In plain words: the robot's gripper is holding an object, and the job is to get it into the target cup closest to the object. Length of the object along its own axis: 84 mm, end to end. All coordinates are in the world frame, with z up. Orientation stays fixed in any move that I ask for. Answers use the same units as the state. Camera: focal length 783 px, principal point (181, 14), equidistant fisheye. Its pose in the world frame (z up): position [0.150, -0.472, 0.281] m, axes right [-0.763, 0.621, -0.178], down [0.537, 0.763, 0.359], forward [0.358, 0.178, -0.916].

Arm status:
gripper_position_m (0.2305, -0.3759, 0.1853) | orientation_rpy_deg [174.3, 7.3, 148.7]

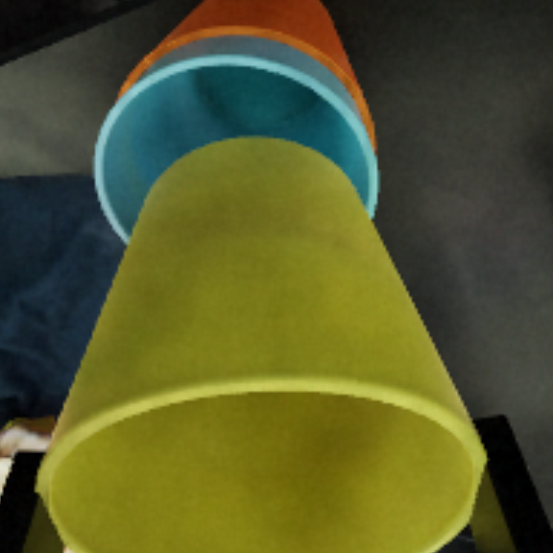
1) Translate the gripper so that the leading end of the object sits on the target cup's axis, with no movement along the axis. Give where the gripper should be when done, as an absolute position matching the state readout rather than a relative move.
(0.2362, -0.3797, 0.1853)
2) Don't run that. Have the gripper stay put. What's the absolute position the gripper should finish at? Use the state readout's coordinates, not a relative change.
(0.2305, -0.3759, 0.1853)
